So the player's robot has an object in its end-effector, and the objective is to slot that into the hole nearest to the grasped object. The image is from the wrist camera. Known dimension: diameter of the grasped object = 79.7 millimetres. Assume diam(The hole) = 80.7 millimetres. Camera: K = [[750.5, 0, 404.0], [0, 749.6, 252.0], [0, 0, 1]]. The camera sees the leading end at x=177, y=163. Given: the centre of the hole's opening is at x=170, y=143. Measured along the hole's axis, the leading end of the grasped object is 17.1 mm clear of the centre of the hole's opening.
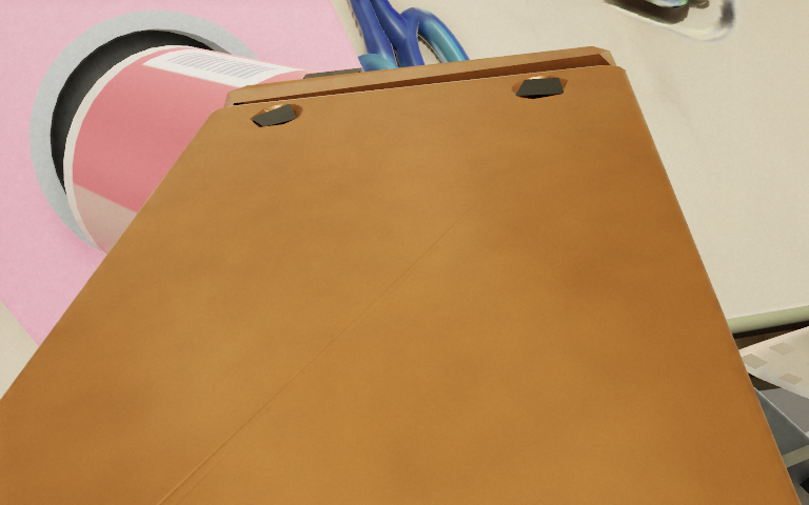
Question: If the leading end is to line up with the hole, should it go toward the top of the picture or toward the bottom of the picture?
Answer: up
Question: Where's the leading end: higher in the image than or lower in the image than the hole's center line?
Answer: lower
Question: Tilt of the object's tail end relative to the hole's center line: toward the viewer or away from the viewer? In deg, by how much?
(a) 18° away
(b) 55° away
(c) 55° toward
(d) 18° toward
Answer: a
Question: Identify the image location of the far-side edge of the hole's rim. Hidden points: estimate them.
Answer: x=267, y=180
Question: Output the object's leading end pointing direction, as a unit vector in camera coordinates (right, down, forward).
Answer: [-0.74, -0.28, 0.62]
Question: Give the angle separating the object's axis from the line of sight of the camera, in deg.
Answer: 34
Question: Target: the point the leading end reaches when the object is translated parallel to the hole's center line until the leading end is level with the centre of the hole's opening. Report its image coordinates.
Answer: x=165, y=157
